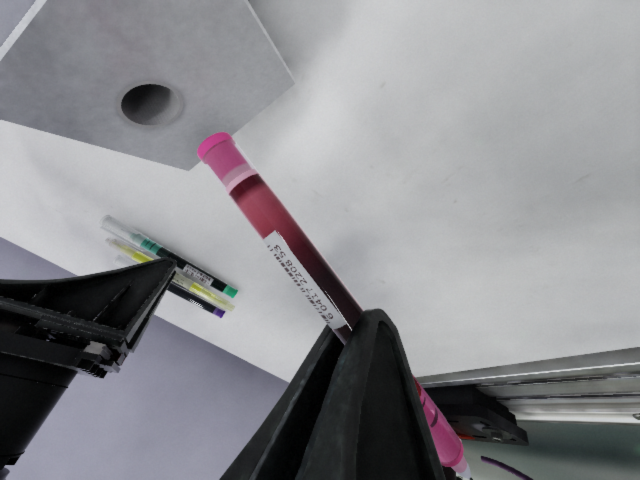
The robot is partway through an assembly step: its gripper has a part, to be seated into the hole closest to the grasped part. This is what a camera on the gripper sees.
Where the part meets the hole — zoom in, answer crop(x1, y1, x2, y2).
crop(80, 40, 310, 270)
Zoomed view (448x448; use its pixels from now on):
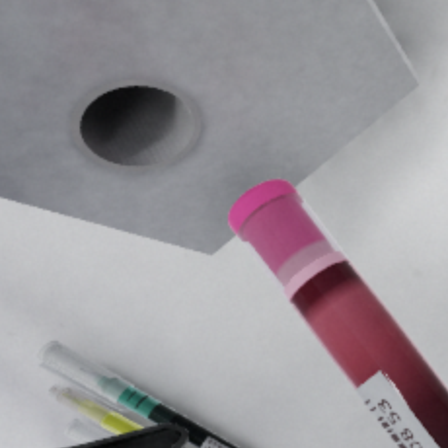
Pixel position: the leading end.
(258, 201)
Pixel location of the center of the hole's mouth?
(140, 129)
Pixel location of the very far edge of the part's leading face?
(264, 217)
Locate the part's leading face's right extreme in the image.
(290, 182)
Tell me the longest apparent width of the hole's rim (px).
114 px
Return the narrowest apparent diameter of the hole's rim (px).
80 px
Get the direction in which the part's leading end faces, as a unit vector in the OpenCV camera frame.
[-0.60, -0.79, -0.11]
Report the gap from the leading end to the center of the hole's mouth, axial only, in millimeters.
11.1 mm
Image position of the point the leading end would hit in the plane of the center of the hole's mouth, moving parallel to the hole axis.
(218, 131)
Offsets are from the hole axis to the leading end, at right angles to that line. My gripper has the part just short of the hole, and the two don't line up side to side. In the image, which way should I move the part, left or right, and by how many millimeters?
Left, 8.0 mm
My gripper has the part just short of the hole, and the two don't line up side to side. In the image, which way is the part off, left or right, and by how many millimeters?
Right, 8.0 mm
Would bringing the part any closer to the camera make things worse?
No
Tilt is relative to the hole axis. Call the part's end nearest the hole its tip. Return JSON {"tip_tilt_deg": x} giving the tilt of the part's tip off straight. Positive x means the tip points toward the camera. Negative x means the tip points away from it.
{"tip_tilt_deg": 8}
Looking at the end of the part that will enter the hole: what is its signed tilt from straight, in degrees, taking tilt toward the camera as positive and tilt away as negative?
8°
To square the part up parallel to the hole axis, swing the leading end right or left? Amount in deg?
right, 8°
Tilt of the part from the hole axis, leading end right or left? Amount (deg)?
left, 8°
